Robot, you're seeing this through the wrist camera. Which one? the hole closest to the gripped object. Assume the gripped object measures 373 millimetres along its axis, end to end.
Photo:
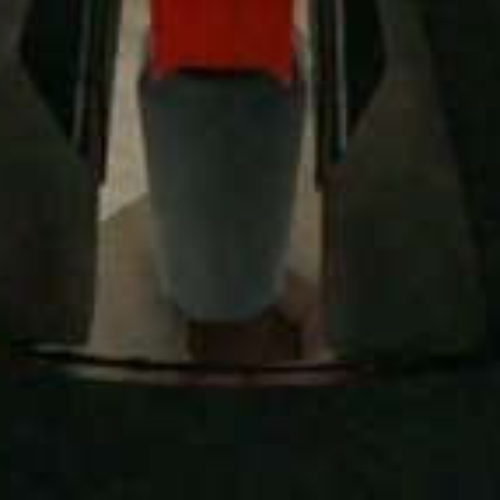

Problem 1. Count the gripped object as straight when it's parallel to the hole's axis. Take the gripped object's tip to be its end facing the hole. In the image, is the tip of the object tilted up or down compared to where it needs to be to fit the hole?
down
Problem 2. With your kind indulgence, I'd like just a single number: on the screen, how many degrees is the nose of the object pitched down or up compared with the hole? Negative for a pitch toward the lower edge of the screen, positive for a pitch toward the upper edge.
-8°
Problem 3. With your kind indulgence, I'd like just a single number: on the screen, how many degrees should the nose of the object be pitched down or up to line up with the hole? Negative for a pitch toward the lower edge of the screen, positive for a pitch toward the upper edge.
+8°
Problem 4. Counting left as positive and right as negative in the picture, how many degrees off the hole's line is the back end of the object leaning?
3°
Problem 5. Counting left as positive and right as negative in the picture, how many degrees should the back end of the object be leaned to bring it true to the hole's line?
-3°
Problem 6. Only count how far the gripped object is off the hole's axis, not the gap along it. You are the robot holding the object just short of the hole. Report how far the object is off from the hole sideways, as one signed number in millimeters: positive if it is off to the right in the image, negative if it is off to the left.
-6.4 mm
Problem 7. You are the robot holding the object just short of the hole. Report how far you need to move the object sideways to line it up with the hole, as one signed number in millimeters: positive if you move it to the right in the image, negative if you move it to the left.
+6.4 mm
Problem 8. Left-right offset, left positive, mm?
6.4 mm
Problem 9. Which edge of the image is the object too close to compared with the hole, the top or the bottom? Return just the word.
top
